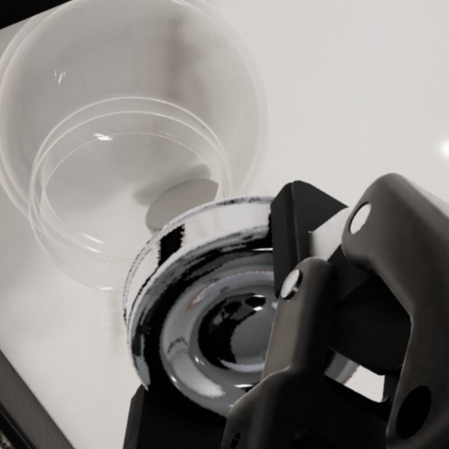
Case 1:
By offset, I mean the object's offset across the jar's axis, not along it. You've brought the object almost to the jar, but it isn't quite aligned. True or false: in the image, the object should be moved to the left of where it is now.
True

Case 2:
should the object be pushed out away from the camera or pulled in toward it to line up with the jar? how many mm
pulled in toward the camera, 7.8 mm
